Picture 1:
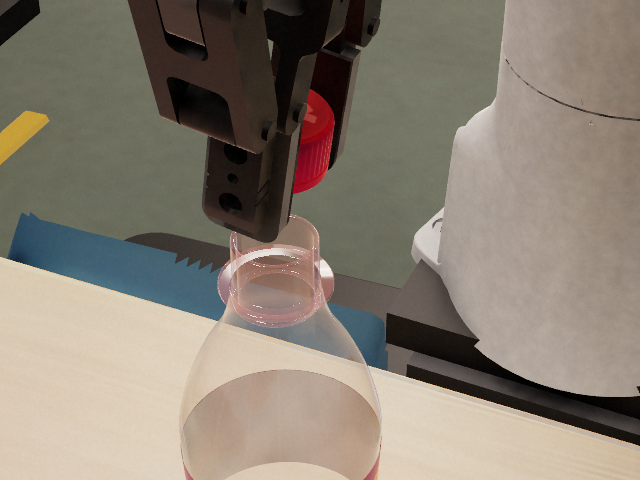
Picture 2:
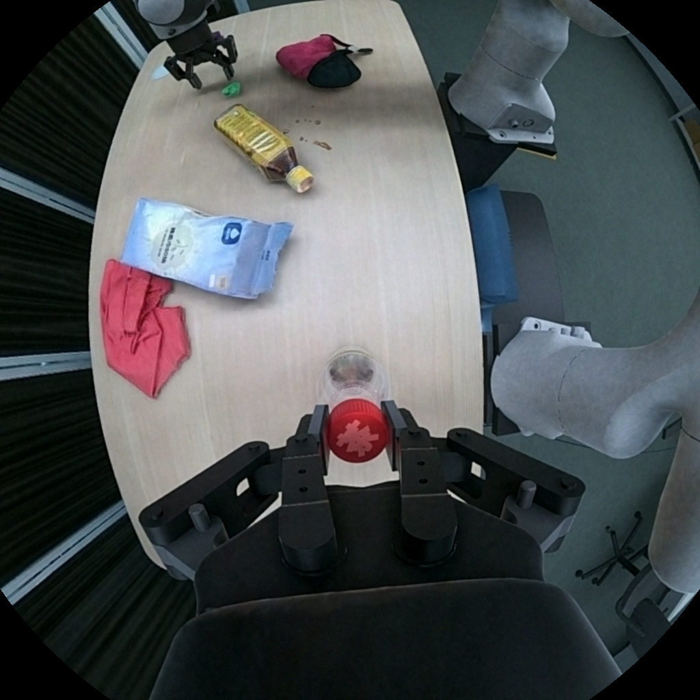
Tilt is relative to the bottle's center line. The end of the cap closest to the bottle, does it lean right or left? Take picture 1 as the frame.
It leans left.
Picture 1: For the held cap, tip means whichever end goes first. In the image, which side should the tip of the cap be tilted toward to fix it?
Right
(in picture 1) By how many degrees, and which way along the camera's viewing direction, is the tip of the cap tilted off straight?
3° away from the camera
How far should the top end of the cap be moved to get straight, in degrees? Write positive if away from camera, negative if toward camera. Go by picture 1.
+3°
